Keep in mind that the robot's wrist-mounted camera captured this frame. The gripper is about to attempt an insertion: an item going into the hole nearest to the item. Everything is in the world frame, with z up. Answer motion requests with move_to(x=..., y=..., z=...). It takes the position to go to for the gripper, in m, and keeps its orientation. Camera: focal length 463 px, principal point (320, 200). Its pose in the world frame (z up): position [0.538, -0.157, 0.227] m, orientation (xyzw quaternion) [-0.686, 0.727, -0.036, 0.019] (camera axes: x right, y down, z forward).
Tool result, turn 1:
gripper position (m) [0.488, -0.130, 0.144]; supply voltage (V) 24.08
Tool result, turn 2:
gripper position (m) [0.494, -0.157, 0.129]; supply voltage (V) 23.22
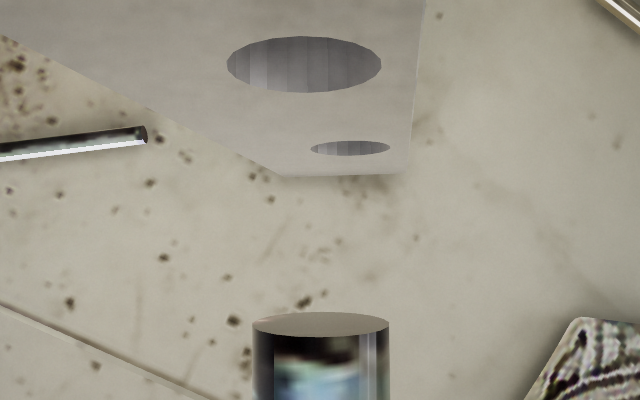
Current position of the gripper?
[0.494, -0.157, 0.129]
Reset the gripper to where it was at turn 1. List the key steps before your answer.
Now at [0.494, -0.157, 0.129]
Move by [-0.006, 0.027, 0.015]
x: 0.494 - 0.006 = 0.488
y: -0.157 + 0.027 = -0.130
z: 0.129 + 0.015 = 0.144
Answer: move_to(x=0.488, y=-0.130, z=0.144)
